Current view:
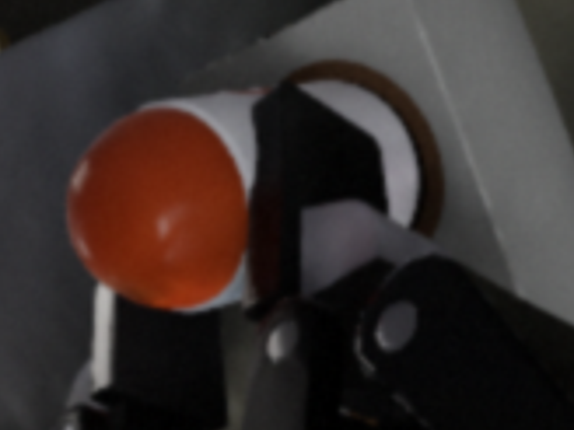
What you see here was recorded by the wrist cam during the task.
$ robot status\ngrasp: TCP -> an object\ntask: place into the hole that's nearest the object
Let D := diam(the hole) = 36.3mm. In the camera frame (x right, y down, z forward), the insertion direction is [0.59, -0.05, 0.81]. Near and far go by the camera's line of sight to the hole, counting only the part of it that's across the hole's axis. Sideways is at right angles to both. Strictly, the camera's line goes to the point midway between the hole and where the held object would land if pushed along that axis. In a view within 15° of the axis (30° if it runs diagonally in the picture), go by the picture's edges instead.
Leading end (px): (339, 174)
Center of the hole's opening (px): (340, 174)
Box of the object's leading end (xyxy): [264, 81, 422, 265]
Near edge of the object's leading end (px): (416, 145)
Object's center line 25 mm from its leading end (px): (256, 191)
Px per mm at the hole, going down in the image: 5.3
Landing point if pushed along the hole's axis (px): (347, 171)
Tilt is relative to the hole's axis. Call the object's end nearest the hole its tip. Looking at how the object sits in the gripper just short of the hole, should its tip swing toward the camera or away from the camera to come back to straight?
Its tip should swing 3° toward the camera.
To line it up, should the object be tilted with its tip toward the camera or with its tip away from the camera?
Tilt it 3° with its tip toward the camera.
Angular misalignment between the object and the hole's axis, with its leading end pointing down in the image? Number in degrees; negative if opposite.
5
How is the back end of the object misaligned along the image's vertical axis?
Tilted up
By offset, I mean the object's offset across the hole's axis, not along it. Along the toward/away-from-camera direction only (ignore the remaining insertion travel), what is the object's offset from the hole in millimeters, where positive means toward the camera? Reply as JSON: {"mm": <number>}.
{"mm": 1.8}
